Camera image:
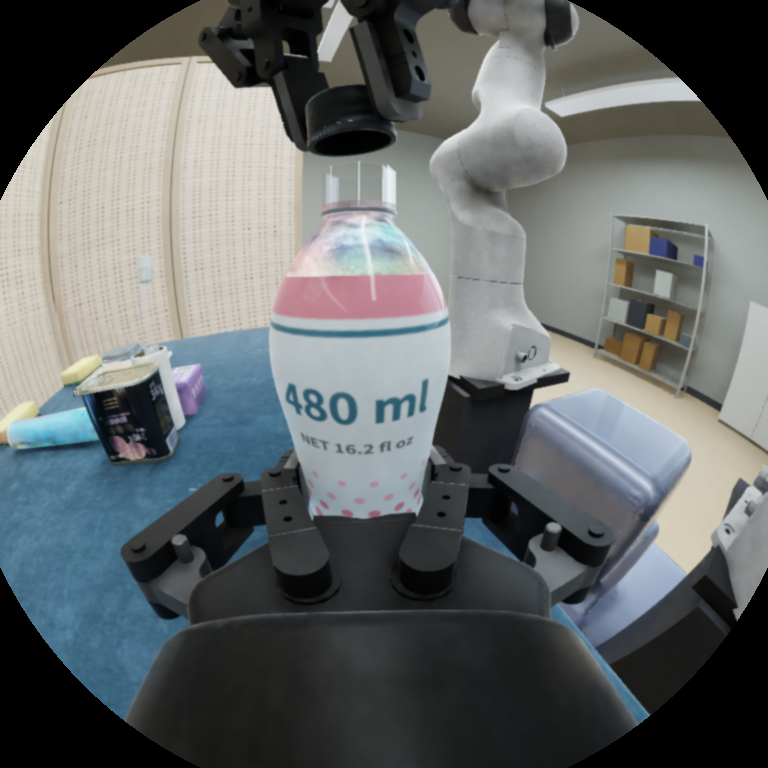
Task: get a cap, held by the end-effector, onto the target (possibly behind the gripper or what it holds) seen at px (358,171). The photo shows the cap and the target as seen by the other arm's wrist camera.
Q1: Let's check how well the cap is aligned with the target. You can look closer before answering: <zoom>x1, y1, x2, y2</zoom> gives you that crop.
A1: <zoom>280, 70, 430, 220</zoom>
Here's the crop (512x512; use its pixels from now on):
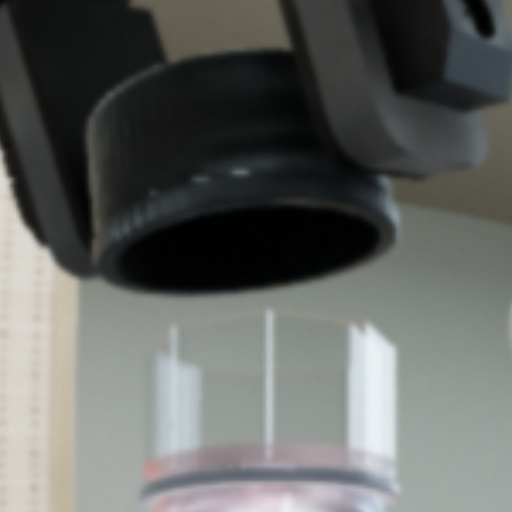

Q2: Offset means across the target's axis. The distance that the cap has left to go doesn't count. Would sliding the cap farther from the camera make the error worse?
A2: No

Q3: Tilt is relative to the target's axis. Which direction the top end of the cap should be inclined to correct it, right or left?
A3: It should be inclined to the right.

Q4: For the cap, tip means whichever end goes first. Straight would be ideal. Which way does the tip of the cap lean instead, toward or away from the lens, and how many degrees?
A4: Away from the lens, 2.7°

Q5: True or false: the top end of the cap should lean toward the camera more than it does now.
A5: False
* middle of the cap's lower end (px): (247, 252)
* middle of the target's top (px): (269, 346)
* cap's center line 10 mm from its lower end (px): (238, 172)
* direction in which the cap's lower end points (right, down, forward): [0.10, 0.88, 0.46]
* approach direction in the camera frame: [-0.01, 0.91, 0.41]
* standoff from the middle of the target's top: 10.5 mm
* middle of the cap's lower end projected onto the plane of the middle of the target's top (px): (245, 340)
